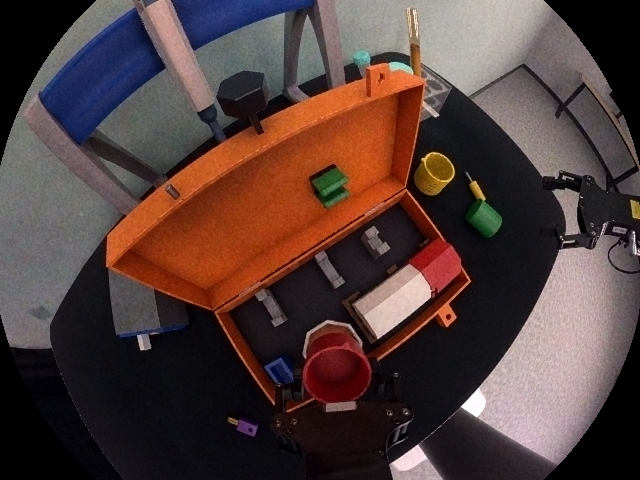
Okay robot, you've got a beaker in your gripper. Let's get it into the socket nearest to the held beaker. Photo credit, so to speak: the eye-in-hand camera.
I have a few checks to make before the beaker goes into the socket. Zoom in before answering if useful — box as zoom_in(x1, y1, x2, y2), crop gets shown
zoom_in(300, 270, 420, 390)
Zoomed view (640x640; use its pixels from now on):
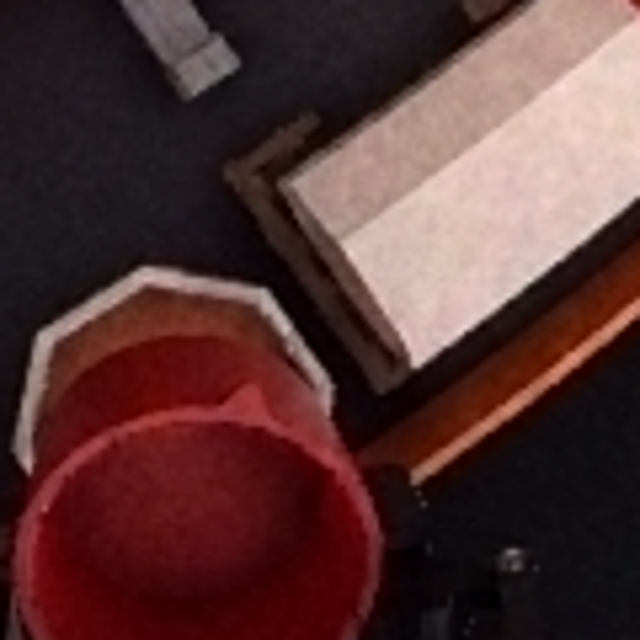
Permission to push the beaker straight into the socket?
No. Tilt the beaker's back end 6 degrees up in the image, pivoting on its leading end. Then guide it straight in.
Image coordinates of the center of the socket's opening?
(174, 423)
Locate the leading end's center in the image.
(186, 474)
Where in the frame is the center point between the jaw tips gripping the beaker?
(194, 538)
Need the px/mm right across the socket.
4.6
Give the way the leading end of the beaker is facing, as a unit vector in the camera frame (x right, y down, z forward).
[0.02, 0.14, 0.99]
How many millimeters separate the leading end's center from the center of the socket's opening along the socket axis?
Hard to tell from nearly end-on: probably 29 to 57 mm. A side view would settle it.
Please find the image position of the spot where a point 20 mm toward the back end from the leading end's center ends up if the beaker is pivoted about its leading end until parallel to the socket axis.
(192, 505)
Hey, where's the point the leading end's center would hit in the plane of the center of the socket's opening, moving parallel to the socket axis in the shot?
(177, 425)
